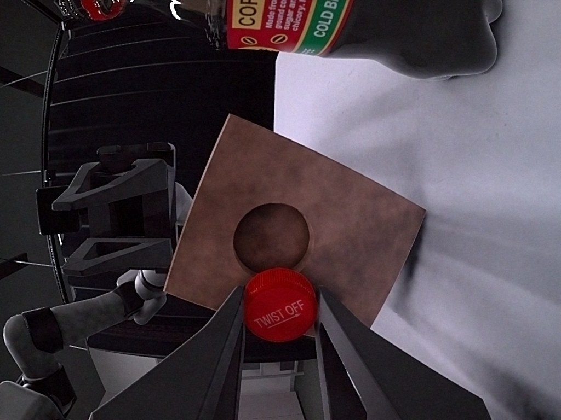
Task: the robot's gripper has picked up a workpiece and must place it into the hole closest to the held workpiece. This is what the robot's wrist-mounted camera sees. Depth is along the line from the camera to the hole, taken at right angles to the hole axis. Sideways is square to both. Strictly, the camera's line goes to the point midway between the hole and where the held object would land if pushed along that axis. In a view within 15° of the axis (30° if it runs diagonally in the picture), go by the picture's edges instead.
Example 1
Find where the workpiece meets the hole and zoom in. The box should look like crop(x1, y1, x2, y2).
crop(100, 190, 330, 420)
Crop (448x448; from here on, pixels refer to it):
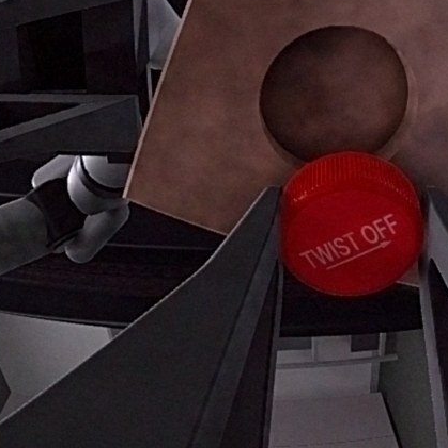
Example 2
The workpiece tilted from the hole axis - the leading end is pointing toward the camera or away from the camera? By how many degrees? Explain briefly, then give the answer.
Leading end at (348,212)
10 mm back along its center line: (350,238)
If it were straight, that would be at (357,235)
The difference has a component of 0.6 px away from the camera
At about 4.16 px/mm, that's 0.6 / 4.16 = 0.1 mm
Its back end leans asin(0.1 / 10) = 1° that way, so its leading end points toward the camera
Final answer: toward, 1 degree
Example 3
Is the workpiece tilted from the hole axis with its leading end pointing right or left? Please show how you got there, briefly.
Leading end at (348,212)
10 mm back along its center line: (350,238)
If it were straight, that would be at (357,235)
The difference has a component of 7.1 px left
At about 5.01 px/mm, that's 7.1 / 5.01 = 1.4 mm
Its back end leans asin(1.4 / 10) = 8° that way, so its leading end points right
Final answer: right
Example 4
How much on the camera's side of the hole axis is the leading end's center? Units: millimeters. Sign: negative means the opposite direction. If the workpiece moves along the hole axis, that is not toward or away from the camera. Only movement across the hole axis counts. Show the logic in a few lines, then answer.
Leading end at (348,212), hole at (340,105)
Gap along the axis ≈ 4.7 mm
Pushed straight in, it lands at (345,203)
Its miss has a component of 92.8 px away from the camera
Scale that way ≈ 4.19 px/mm
Offset = 92.8 / 4.19 = 22.1 mm
Final answer: -22.1
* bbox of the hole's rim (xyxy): [259, 25, 417, 178]
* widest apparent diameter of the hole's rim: 160 px
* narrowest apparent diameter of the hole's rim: 152 px
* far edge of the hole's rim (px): (367,172)
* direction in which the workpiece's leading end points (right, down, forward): [-0.04, -0.21, 0.98]
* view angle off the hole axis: 18 degrees
